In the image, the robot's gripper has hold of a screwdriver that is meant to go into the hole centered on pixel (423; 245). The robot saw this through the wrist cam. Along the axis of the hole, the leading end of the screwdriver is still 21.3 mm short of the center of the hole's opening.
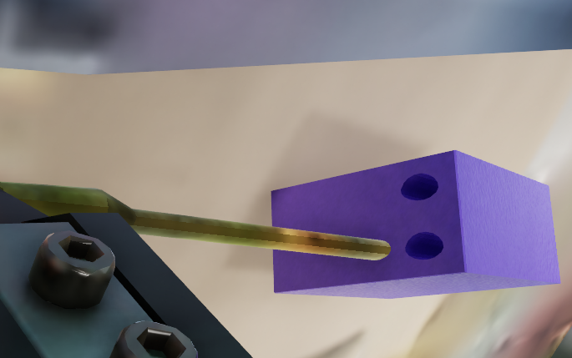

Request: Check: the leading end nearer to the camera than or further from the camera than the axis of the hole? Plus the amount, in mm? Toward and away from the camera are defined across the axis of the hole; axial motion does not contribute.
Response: nearer, 3.9 mm
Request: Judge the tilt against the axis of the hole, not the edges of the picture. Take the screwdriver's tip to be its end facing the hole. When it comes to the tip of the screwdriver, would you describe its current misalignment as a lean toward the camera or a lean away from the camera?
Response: Toward
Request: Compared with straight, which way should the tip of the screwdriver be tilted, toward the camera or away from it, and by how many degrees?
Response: Away from the camera, 12°
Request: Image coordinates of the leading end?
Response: (378, 250)
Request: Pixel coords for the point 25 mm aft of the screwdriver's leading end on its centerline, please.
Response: (259, 235)
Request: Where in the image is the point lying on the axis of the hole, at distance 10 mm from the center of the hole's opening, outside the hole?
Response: (396, 241)
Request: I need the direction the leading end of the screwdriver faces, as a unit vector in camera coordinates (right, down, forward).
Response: [0.78, 0.16, 0.61]
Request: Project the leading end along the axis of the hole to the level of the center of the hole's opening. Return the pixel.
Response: (439, 258)
